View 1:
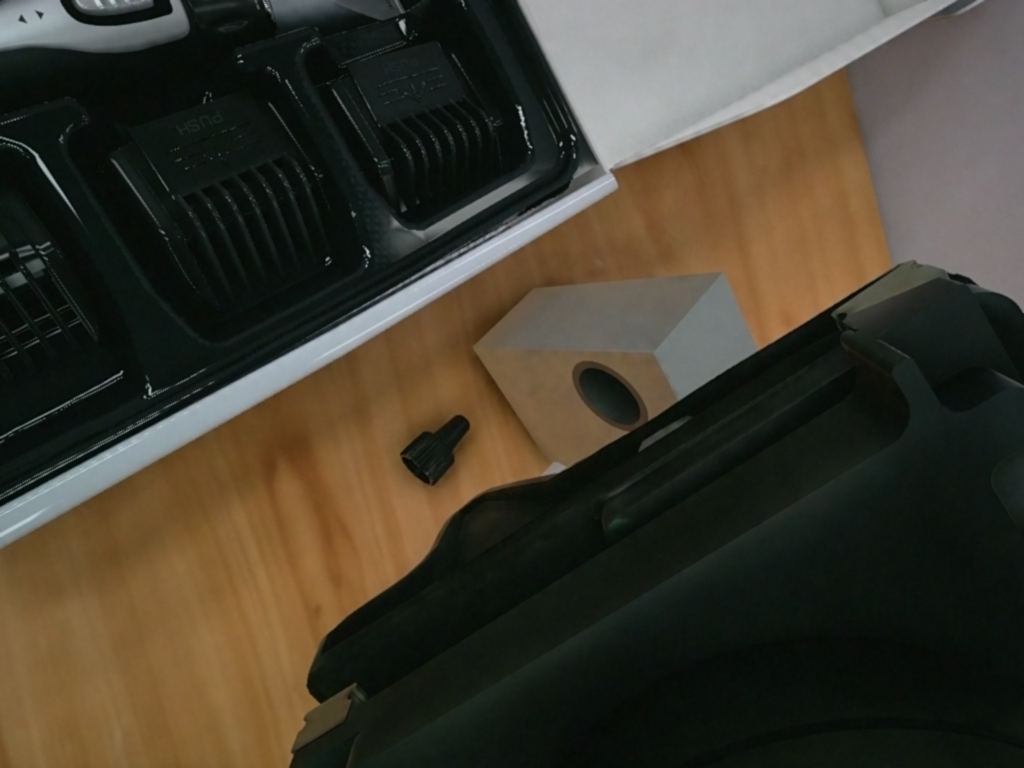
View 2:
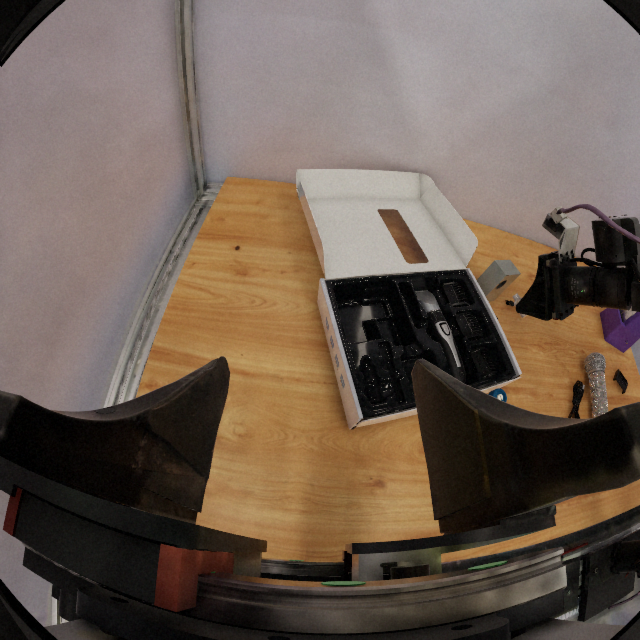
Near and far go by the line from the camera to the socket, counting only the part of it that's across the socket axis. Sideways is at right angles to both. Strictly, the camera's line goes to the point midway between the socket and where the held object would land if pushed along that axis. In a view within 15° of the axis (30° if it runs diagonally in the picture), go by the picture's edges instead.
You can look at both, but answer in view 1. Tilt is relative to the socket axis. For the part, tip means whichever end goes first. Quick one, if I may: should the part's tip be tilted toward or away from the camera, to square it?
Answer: Away
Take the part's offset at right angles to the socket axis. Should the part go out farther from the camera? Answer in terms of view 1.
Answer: Yes
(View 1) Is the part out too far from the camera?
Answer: No
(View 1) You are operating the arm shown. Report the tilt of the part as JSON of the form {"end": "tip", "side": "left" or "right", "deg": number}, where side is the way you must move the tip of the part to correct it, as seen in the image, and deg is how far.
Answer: {"end": "tip", "side": "left", "deg": 2}
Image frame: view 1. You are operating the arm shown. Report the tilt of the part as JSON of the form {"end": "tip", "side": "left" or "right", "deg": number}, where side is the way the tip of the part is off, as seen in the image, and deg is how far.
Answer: {"end": "tip", "side": "right", "deg": 2}
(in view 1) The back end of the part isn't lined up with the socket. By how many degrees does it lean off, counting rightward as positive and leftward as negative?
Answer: -2°
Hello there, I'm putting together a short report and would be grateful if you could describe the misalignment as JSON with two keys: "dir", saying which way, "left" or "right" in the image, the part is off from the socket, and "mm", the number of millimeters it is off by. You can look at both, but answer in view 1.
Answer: {"dir": "right", "mm": 6.2}
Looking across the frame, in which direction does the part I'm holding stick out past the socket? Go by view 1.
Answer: To the right.
